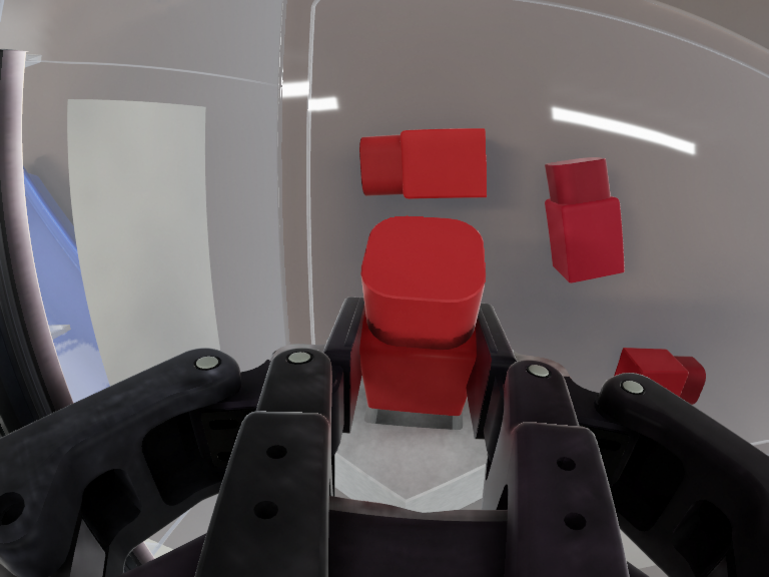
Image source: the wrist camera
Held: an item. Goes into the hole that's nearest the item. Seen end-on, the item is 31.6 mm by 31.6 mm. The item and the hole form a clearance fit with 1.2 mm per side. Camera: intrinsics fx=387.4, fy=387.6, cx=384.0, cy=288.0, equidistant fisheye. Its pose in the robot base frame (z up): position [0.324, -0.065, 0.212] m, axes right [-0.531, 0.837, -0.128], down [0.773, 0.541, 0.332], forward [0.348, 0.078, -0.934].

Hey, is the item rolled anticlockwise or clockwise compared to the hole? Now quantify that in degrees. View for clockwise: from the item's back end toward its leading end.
Clockwise, 1 degree
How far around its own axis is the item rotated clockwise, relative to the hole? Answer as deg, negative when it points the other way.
1
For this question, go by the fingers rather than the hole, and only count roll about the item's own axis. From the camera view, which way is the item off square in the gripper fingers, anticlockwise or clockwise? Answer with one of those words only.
clockwise
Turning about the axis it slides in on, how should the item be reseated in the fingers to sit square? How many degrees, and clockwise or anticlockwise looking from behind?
2 degrees anticlockwise
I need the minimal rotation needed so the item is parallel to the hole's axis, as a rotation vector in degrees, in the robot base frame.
[5, -8, 0]
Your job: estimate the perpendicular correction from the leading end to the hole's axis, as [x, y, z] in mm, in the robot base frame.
[0.3, -0.1, 0.5]
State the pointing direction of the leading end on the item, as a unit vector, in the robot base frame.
[0.75, 0.45, -0.48]
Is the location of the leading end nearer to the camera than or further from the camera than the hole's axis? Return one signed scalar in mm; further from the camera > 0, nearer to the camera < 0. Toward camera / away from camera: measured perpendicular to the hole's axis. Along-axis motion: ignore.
0.5
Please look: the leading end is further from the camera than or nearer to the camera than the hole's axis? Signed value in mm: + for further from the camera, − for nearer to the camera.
0.5
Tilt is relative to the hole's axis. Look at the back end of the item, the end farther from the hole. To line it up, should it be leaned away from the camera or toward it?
Away
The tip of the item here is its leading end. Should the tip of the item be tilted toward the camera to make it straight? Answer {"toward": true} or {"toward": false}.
{"toward": true}
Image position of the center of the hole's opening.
[416, 387]
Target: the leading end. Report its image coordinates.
[418, 372]
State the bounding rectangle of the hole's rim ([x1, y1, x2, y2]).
[363, 350, 462, 430]
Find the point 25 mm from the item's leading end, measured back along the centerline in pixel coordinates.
[420, 331]
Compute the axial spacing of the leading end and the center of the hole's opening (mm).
8.5 mm
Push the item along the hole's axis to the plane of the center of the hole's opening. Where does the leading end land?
[417, 386]
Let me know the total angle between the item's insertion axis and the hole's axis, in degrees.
10 degrees
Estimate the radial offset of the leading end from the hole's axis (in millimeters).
0.6 mm
